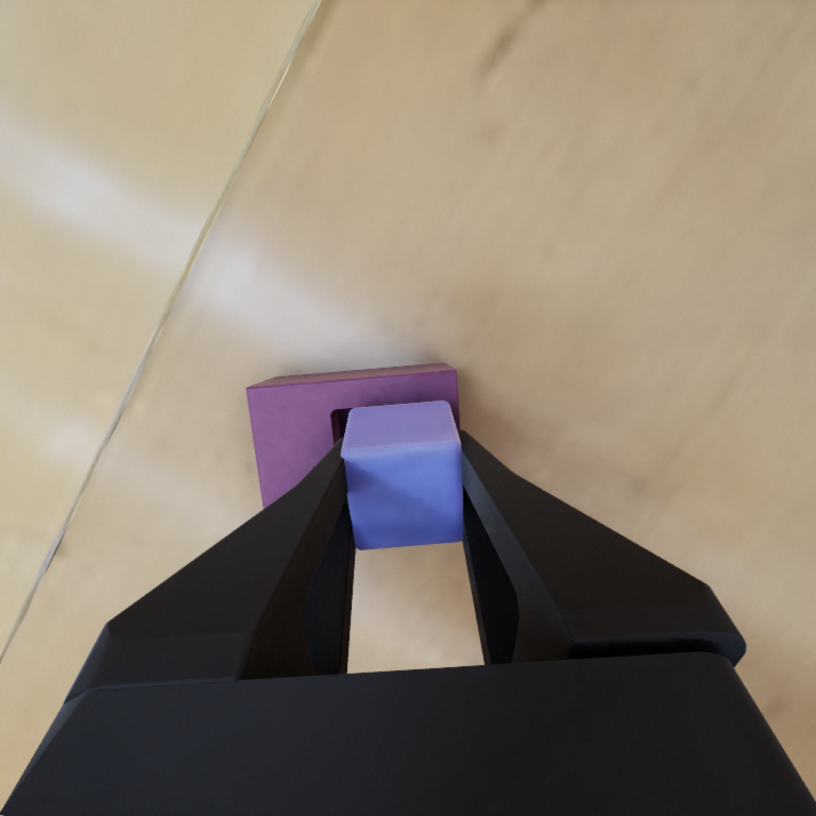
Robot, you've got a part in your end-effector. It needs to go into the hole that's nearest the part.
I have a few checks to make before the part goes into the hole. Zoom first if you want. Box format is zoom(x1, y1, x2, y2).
zoom(250, 280, 530, 560)
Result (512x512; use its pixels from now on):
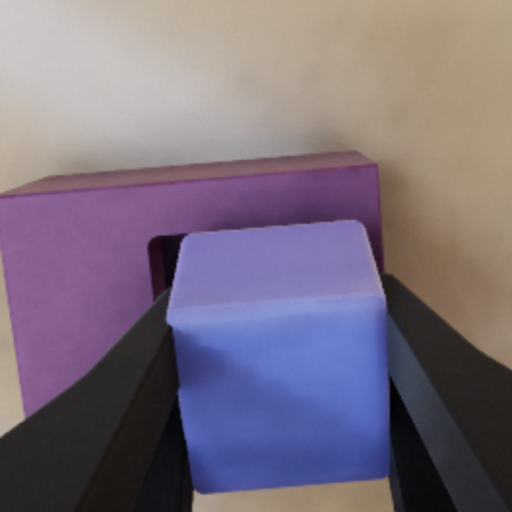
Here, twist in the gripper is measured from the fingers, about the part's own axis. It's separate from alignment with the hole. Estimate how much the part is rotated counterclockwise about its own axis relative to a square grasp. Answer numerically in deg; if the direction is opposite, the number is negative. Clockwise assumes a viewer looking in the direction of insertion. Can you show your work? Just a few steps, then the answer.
Across its leading end, its midline runs from [193, 315] to [366, 300]
Square in the fingers, that would run from [193, 313] to [366, 302]
So it's rolled about 1° counterclockwise
Answer: 1
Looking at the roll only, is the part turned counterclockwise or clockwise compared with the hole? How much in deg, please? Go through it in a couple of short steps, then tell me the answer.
Across its leading end, its midline runs from [193, 315] to [366, 300]
Matched to the hole, that would run from [193, 315] to [366, 300]
So it's rolled about 0°
Answer: 0°
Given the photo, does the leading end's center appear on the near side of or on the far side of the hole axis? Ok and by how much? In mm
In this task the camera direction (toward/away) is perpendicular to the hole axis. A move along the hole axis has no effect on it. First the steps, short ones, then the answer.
Leading end at [280, 307], hole at [249, 325]
Gap along the axis ≈ 6.1 mm
Pushed straight in, it lands at [279, 298]
Its miss has a component of 26.9 px to the near side
Scale that way ≈ 5.69 px/mm
Offset = 26.9 / 5.69 = 4.7 mm
Answer: 4.7 mm to the near side
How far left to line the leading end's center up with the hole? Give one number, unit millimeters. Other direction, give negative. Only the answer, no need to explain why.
5.0
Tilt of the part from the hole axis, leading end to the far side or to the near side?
near side
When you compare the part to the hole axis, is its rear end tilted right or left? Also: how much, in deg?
1° right
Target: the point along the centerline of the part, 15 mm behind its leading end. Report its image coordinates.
[282, 358]
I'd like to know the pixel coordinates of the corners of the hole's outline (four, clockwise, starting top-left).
[146, 236], [335, 220], [349, 410], [167, 426]
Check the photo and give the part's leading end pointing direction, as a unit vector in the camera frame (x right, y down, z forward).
[-0.03, -0.41, 0.91]
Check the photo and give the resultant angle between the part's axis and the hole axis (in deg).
15
